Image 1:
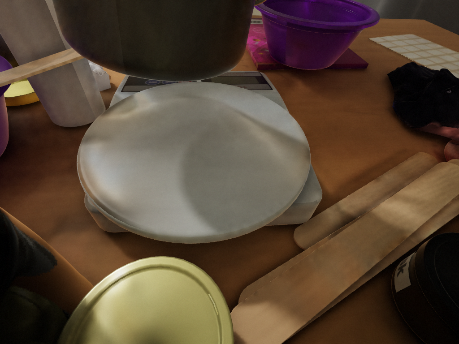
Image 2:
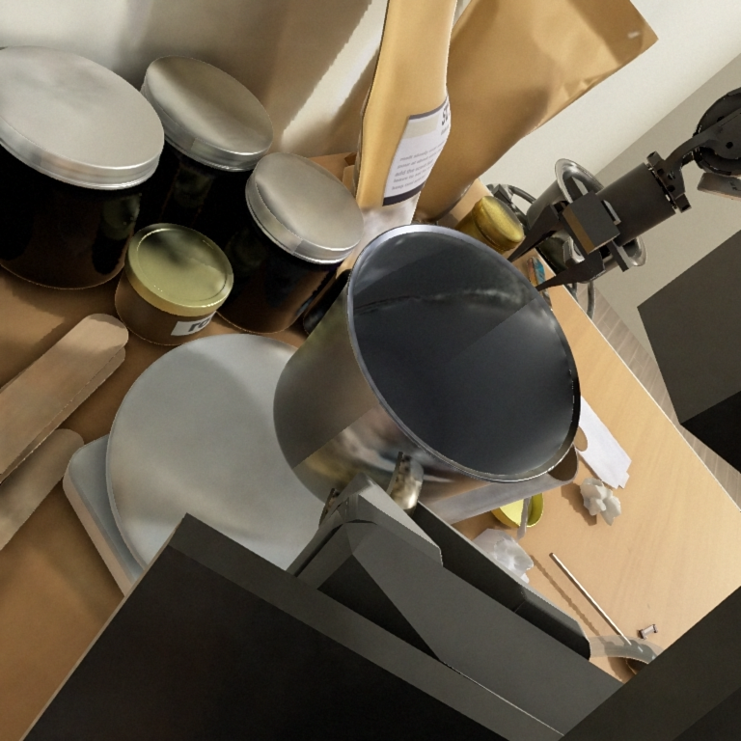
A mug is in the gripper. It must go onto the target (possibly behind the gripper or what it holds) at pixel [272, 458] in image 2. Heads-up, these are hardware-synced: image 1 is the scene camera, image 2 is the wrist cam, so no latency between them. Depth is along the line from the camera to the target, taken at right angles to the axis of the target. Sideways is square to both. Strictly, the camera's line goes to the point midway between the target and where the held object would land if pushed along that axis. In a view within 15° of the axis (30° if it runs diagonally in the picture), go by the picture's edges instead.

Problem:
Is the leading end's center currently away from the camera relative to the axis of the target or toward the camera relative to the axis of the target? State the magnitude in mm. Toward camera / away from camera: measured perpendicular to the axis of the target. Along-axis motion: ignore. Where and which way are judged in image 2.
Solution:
18 mm away

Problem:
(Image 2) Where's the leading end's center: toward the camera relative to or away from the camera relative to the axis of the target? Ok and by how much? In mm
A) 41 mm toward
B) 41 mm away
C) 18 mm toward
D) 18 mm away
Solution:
D

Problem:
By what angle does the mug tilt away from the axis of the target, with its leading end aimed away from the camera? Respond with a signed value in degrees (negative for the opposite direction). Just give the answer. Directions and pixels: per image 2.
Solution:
7

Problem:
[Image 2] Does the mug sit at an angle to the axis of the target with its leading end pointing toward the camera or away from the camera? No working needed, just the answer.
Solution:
Away
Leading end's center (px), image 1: [161, 43]
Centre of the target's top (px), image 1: [199, 134]
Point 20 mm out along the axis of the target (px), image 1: [197, 109]
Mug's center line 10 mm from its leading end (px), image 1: [161, 23]
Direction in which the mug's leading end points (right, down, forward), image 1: [-0.19, 0.66, 0.72]
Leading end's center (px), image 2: [362, 423]
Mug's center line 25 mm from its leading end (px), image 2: [388, 404]
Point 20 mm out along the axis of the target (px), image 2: [289, 445]
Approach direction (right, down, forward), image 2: [-0.56, 0.46, 0.70]
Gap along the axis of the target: 54 mm
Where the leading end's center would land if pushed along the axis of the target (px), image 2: [309, 460]
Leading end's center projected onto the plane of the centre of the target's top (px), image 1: [173, 123]

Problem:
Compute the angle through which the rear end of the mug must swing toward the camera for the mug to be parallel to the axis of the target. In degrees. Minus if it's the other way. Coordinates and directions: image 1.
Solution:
-1

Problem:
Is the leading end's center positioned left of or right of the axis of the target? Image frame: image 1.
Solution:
Left
